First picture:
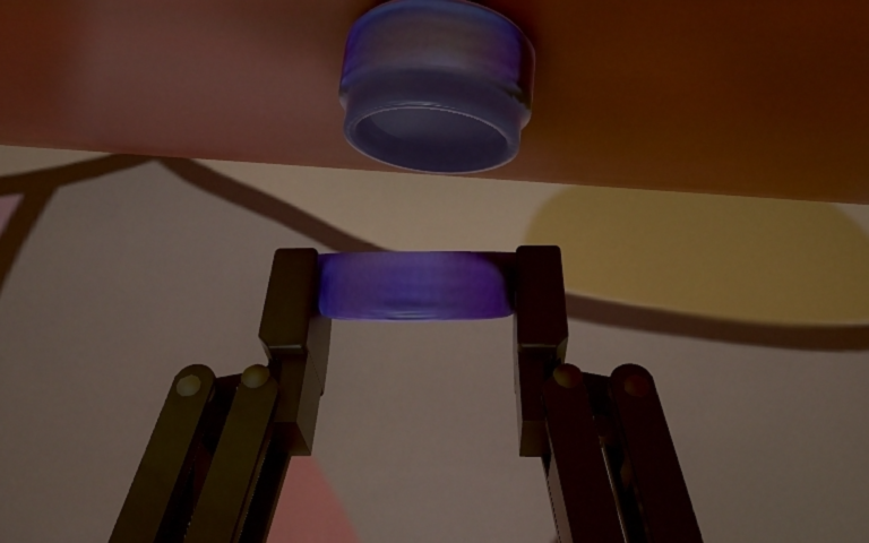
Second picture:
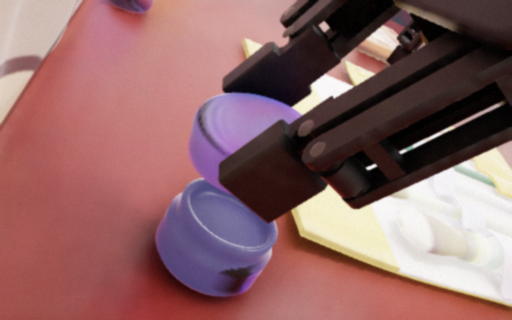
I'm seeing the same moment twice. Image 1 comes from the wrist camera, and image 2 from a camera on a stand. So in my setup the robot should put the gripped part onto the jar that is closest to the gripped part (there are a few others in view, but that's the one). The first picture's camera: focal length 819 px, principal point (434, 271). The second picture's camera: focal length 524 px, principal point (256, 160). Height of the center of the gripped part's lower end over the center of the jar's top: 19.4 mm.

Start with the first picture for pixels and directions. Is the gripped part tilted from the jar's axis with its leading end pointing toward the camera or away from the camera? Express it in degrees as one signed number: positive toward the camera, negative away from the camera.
13
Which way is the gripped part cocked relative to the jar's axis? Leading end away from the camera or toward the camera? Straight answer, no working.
toward
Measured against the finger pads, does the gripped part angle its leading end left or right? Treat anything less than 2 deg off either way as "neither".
neither
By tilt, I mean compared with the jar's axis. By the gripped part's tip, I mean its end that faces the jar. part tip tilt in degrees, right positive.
-7
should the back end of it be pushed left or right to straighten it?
left
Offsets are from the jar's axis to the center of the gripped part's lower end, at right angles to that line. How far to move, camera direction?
3.7 mm toward the camera.
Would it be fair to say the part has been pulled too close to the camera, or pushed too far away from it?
pushed
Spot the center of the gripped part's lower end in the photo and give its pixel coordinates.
(418, 253)
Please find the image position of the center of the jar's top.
(430, 142)
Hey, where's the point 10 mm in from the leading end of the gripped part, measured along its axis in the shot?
(419, 311)
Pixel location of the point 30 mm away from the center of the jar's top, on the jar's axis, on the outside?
(413, 309)
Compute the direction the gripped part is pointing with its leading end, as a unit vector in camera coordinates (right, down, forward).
[-0.01, -1.00, 0.00]
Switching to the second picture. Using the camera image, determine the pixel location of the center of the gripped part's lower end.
(250, 157)
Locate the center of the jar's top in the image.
(231, 212)
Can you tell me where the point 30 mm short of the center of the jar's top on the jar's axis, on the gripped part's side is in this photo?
(280, 133)
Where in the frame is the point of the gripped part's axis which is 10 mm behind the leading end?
(259, 128)
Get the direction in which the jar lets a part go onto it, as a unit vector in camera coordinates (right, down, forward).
[-0.46, 0.76, 0.46]
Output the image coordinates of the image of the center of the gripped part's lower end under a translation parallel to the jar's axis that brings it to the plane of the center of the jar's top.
(220, 207)
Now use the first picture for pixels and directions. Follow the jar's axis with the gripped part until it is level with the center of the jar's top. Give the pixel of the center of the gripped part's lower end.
(429, 150)
